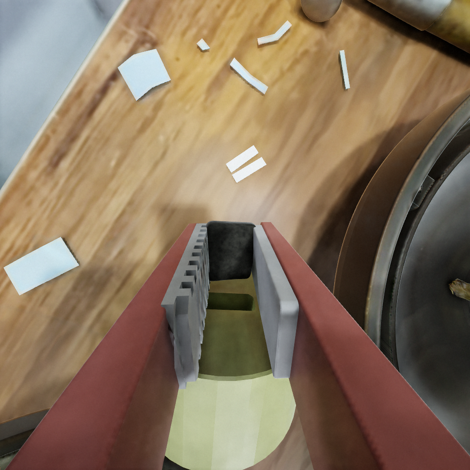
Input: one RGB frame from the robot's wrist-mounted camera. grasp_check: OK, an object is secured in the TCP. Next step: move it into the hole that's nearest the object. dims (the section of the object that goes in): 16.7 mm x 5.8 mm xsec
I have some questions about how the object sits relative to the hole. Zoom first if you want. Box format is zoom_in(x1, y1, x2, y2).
zoom_in(160, 190, 310, 340)
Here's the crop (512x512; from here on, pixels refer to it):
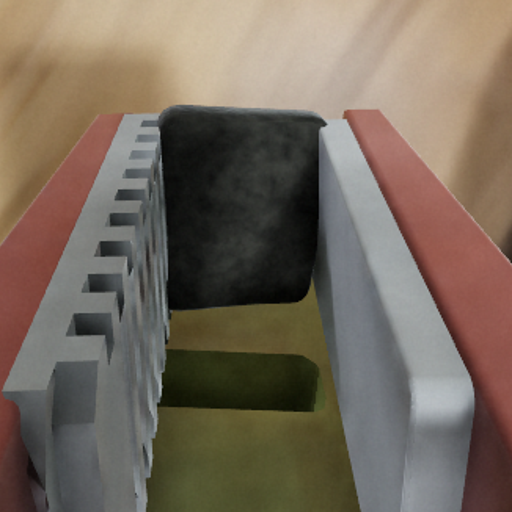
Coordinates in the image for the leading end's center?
(235, 302)
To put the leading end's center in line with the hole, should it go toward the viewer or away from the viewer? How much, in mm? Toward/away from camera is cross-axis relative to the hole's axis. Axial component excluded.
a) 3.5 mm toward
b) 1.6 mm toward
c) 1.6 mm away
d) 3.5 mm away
b
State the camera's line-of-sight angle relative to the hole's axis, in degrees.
57°
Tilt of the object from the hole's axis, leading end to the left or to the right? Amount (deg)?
0°
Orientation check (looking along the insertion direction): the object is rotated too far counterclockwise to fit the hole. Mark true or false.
True
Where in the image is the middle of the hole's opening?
(223, 378)
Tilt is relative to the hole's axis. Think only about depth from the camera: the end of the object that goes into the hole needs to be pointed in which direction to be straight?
Toward the camera
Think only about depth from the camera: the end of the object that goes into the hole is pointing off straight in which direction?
Away from the camera
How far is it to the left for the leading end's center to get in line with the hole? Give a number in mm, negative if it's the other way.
0.6
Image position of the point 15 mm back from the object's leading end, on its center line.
(245, 172)
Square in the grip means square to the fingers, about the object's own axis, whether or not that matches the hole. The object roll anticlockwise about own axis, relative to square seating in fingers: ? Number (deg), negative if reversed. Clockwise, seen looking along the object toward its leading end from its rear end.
9
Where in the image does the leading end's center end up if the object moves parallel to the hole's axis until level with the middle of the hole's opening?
(229, 370)
